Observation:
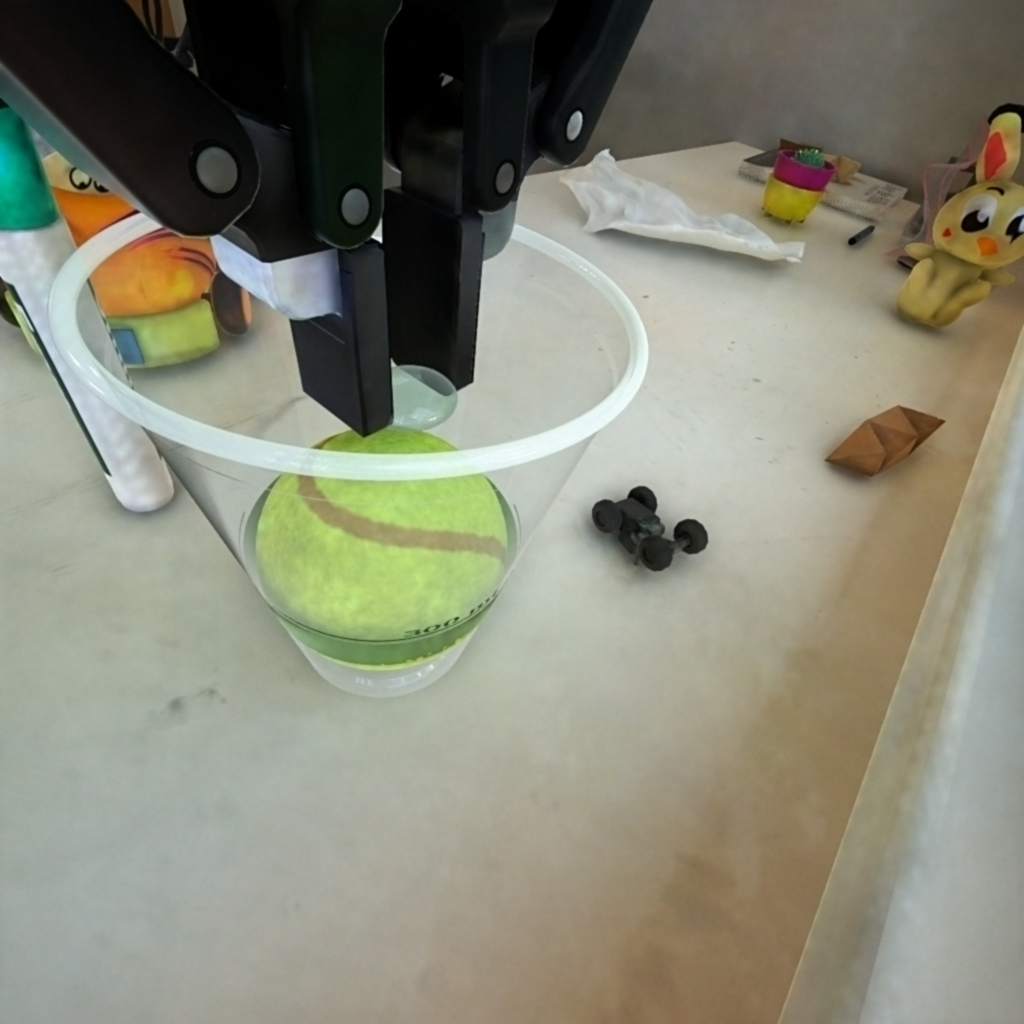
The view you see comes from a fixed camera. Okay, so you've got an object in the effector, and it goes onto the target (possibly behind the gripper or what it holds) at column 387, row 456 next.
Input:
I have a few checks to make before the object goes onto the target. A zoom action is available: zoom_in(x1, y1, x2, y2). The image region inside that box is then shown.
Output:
zoom_in(280, 330, 500, 550)
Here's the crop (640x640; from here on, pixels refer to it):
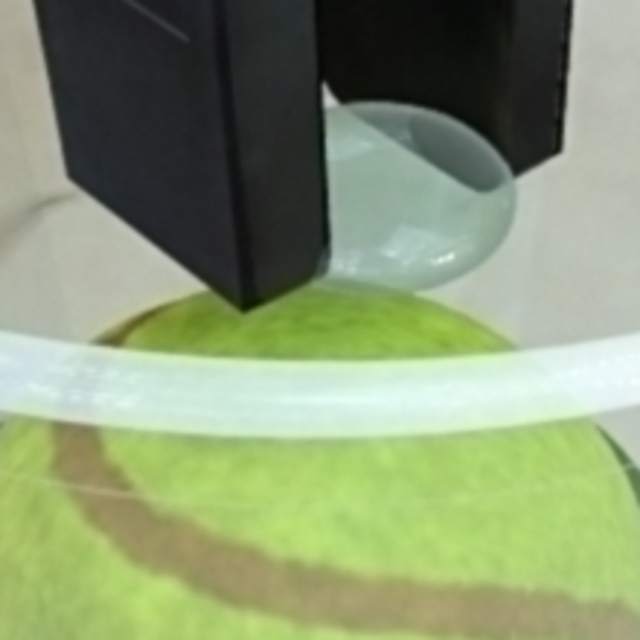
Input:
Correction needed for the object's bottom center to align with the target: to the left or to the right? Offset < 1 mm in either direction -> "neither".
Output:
Left
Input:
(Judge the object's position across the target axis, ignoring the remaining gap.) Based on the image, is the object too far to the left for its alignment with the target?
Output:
No
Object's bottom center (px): [378, 231]
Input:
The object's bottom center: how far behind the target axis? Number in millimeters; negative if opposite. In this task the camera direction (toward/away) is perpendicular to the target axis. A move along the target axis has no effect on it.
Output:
3.6
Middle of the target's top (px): [311, 366]
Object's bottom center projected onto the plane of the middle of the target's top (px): [375, 339]
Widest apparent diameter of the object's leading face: 267 px
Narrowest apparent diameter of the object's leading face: 149 px
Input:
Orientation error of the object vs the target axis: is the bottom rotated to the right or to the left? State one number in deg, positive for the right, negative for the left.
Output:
4
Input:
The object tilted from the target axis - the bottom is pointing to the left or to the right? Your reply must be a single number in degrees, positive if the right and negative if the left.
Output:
4
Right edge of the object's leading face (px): [511, 229]
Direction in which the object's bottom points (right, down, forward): [-0.08, 0.71, 0.70]
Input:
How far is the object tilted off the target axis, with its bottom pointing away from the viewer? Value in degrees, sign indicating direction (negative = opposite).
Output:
-3
